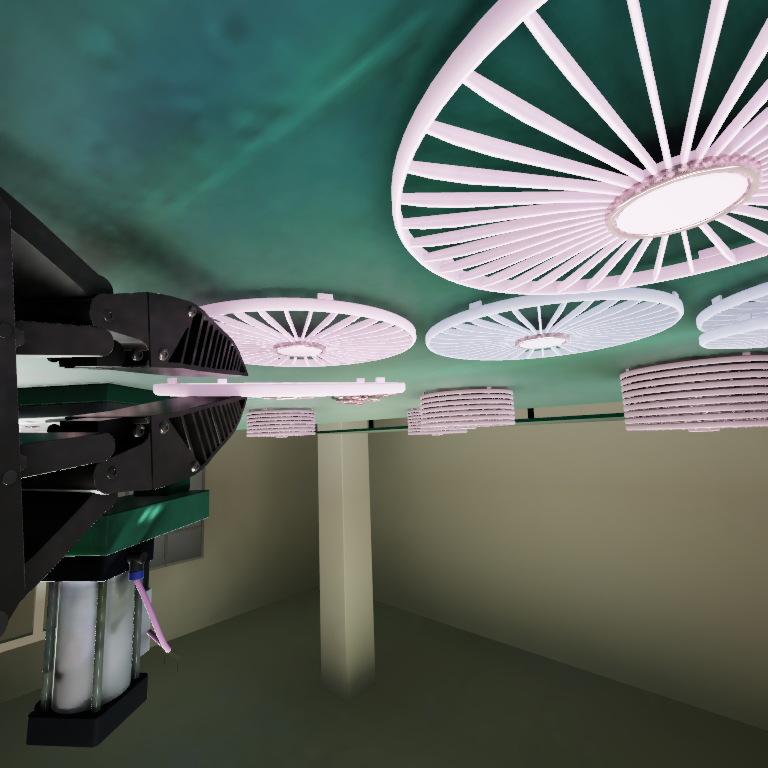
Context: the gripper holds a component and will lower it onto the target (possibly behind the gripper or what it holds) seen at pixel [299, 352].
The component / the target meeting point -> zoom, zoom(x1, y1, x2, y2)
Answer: zoom(110, 170, 440, 500)
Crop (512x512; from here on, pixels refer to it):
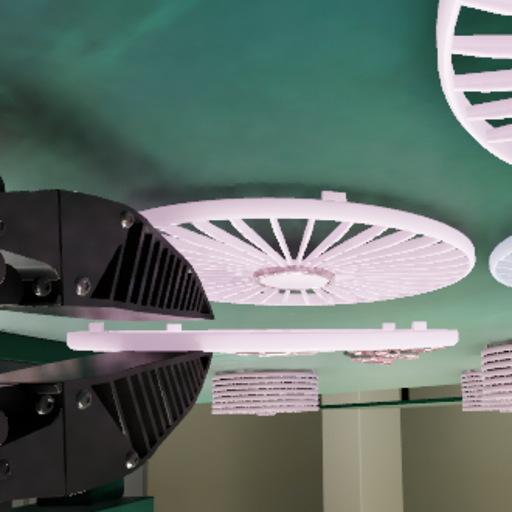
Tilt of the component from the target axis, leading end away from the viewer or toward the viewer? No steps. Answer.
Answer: toward
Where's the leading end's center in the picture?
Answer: x=276, y=322
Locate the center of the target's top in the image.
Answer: x=294, y=283
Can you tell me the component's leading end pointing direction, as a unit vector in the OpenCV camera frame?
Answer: [0.00, -1.00, -0.01]
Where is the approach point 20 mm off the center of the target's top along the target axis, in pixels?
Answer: x=294, y=333
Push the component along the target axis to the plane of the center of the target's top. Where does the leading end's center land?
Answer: x=276, y=284
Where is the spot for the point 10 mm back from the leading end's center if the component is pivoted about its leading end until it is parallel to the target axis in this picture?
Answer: x=276, y=348
